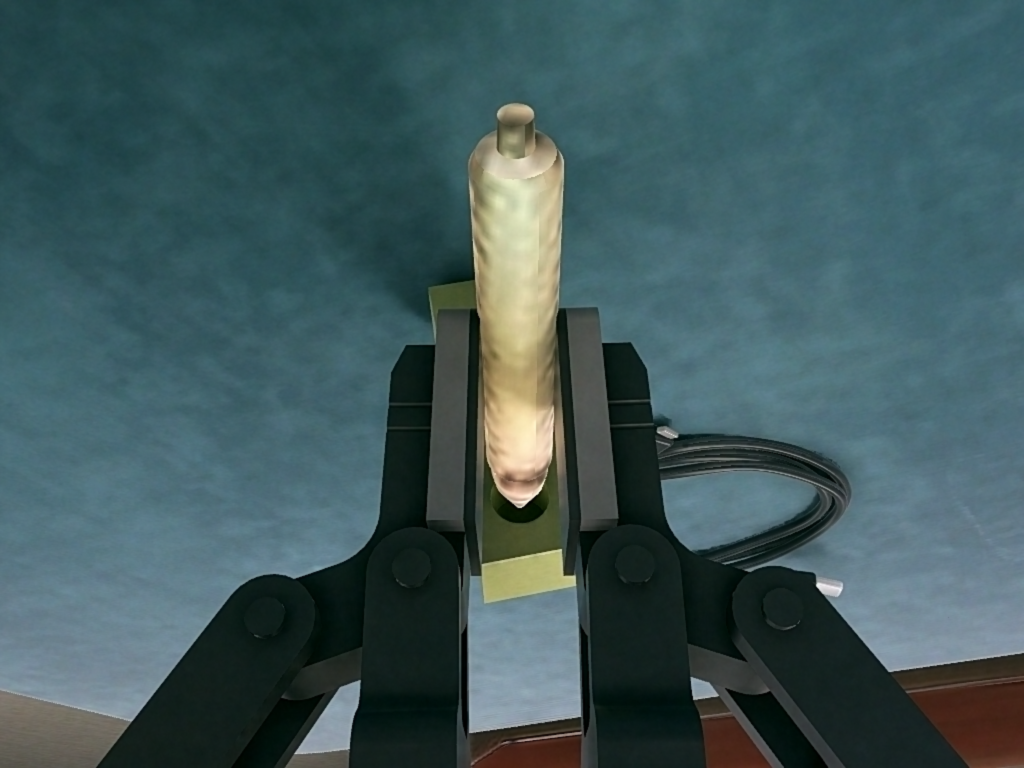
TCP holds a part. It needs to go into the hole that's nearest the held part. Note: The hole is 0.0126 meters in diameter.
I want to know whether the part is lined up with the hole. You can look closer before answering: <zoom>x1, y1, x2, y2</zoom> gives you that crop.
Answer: <zoom>420, 380, 640, 600</zoom>
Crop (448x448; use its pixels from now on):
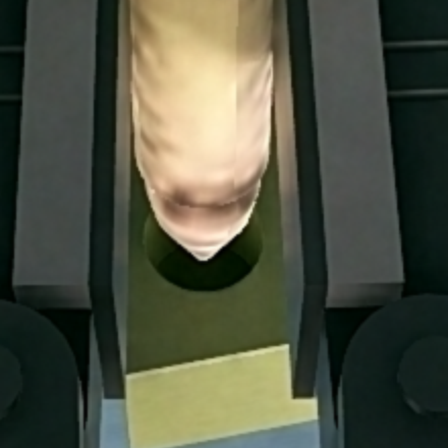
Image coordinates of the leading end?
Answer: (203, 253)
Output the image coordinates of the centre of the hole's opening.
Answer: (203, 236)
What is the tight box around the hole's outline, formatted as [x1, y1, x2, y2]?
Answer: [143, 182, 263, 291]
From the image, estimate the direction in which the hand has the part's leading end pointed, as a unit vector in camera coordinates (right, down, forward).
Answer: [0.01, 0.60, 0.80]
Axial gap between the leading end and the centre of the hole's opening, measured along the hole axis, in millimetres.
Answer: 4 mm
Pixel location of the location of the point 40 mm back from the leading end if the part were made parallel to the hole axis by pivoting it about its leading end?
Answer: (204, 52)
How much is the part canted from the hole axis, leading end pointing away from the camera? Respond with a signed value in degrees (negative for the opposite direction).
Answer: -5
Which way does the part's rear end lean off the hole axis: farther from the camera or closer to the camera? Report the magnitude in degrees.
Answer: farther, 5 degrees
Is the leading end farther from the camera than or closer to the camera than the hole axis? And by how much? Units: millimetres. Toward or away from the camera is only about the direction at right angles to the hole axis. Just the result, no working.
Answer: closer, 4 mm
